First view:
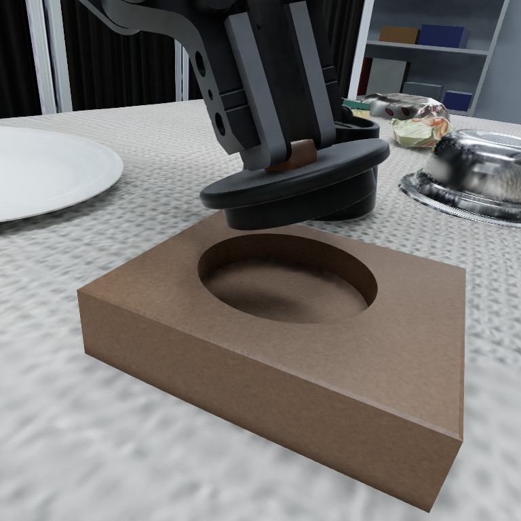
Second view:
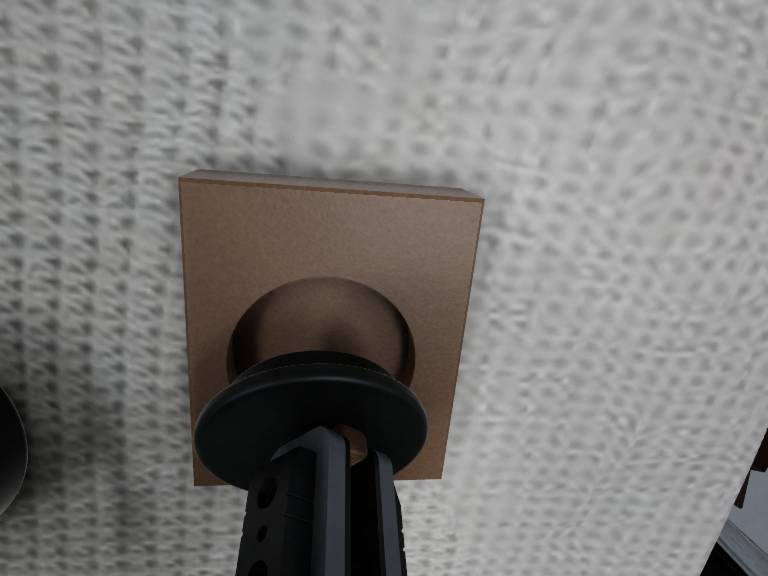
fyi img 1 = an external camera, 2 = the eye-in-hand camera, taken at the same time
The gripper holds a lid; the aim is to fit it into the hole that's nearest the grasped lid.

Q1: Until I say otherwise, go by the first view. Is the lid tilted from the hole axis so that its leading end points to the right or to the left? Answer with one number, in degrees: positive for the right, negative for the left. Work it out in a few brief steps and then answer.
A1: Leading end at (299, 203)
10 mm back along its center line: (291, 173)
If it were straight, that would be at (304, 172)
The difference has a component of 12.2 px to the left
At about 3.23 px/mm, that's 12.2 / 3.23 = 3.8 mm
Its back end leans asin(3.8 / 10) = 22° that way, so its leading end points to the right
Answer: +22
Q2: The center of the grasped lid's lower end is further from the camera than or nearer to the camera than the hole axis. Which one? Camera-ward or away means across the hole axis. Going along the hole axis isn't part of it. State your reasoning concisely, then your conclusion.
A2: The first view: leading end at (299, 203), hole at (287, 270)
The second view: leading end at (314, 406), hole at (323, 365)
Let g be the gap along the axis, d the offset away from the first view's camera, and s the offset to the right in the first view
s ≈ 0.8 mm
In the first view it looks 21.6 mm out along the axis: 0.88 g + 0.47 d = 21.6
In the second view it looks -2.8 mm across the axis (right is positive): -0.97 d - 0.22 s = -2.8
Solving: g = 23.1 mm, d = 2.7 mm
Answer: Further
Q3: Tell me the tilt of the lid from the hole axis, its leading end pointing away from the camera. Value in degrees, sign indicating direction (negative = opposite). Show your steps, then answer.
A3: If it were straight, the lid would be seen about 71° from end-on
It's seen about 78° from end-on
Its back end leans 78 - 71 = 7° further from the camera, so its leading end points nearer to the camera
Answer: -7
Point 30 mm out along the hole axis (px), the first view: (299, 184)
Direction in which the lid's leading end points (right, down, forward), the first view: [0.27, 0.91, 0.31]
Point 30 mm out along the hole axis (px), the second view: (325, 420)
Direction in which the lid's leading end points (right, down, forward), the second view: [-0.11, -0.67, 0.73]
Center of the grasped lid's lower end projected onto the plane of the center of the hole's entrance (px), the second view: (314, 365)
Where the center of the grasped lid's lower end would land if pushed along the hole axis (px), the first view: (290, 266)
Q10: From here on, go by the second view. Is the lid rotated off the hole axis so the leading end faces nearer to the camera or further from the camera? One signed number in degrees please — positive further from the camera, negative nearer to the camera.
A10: -23
